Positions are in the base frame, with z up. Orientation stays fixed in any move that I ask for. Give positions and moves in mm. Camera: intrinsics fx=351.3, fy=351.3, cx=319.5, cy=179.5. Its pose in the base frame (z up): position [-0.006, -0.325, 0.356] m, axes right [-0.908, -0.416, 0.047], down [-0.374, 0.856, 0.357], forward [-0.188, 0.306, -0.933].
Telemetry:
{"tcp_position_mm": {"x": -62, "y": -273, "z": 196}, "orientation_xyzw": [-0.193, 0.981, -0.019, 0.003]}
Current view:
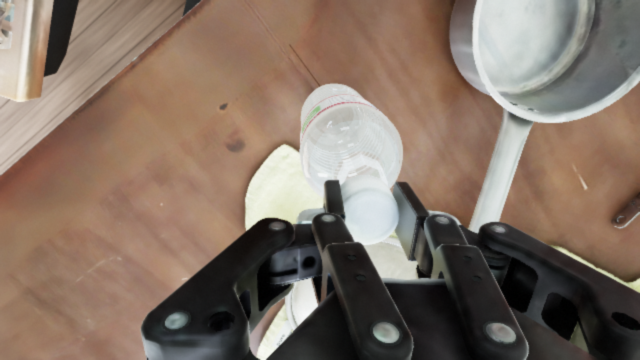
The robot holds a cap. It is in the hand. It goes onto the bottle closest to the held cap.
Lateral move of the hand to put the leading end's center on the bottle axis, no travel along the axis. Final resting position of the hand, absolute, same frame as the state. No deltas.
{"x": -59, "y": -281, "z": 196}
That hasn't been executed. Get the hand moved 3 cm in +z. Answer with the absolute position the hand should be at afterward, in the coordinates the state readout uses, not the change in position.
{"x": -62, "y": -273, "z": 226}
